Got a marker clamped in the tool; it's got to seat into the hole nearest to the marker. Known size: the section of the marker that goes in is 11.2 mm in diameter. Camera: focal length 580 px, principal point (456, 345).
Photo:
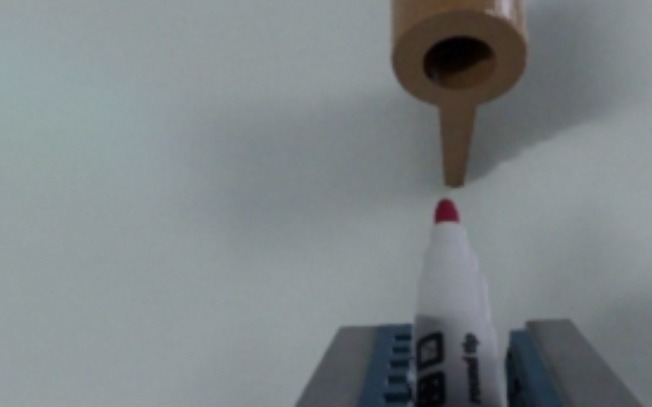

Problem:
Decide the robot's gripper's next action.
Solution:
Swing the marker's back end 16° away from the camera, pivoting on its leading end. Shift the marker 3.6 mm right and 2.9 mm towards the camera. Then push it straight in.
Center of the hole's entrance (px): (459, 64)
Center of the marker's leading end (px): (445, 200)
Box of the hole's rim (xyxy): [422, 36, 496, 89]
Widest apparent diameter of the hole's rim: 74 px
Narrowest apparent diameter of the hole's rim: 53 px
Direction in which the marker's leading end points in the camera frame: [-0.05, -0.86, 0.51]
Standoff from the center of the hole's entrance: 24.4 mm
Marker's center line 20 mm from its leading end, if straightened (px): (450, 313)
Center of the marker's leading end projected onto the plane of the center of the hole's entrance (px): (440, 77)
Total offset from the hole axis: 4.6 mm
